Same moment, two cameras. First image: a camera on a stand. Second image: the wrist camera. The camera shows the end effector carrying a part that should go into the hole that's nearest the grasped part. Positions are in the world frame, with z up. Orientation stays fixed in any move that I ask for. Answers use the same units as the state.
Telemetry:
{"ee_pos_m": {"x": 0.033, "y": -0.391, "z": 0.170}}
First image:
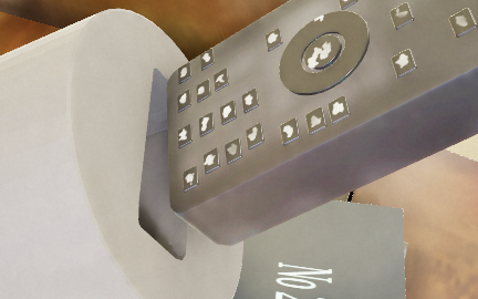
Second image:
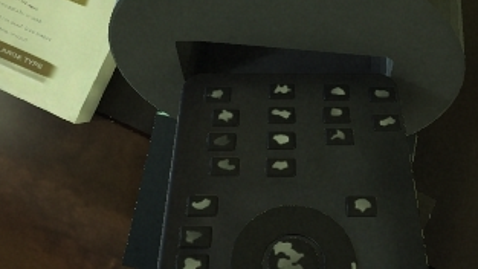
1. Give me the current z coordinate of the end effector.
0.170
